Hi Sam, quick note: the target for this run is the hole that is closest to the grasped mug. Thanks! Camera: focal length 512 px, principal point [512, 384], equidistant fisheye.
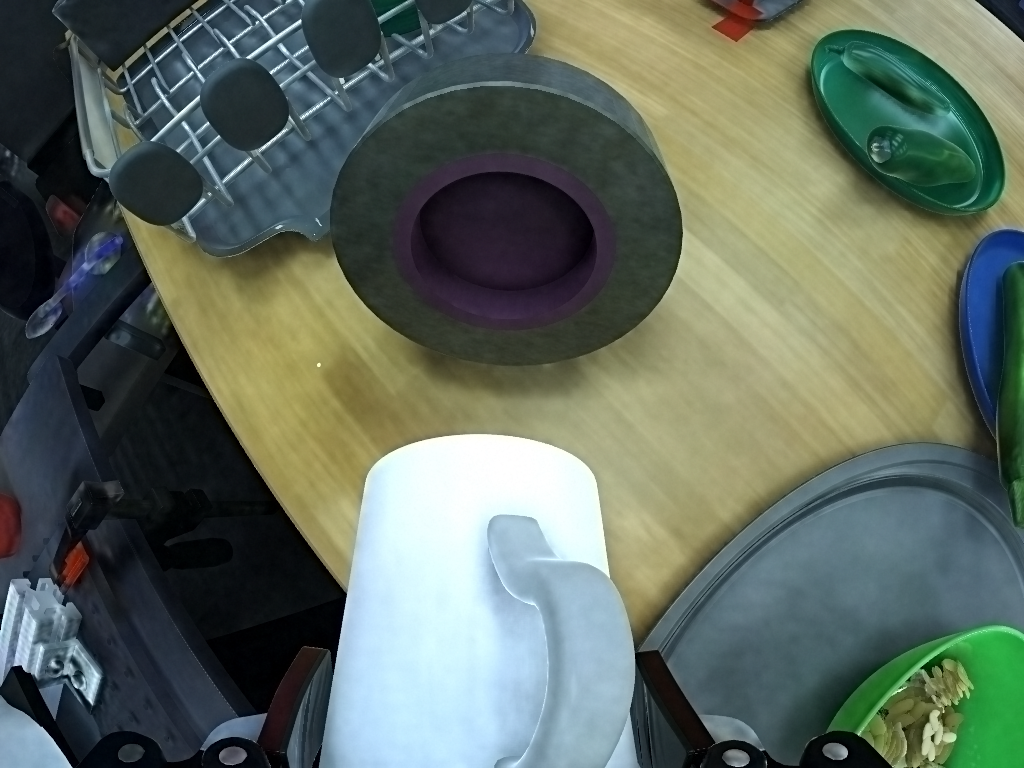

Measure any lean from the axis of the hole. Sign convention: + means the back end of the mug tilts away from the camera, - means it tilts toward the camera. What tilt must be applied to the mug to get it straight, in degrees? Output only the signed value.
+2

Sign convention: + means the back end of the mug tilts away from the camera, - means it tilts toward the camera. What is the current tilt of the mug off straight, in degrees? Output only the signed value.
-2

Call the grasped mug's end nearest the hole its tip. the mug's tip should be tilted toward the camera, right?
yes

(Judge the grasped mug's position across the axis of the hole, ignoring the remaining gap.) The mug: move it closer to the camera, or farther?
Closer

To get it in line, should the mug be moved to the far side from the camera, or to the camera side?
To the camera side, 17.3 mm.

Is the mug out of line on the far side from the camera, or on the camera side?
On the far side from the camera, 17.3 mm.

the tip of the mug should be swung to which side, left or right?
right
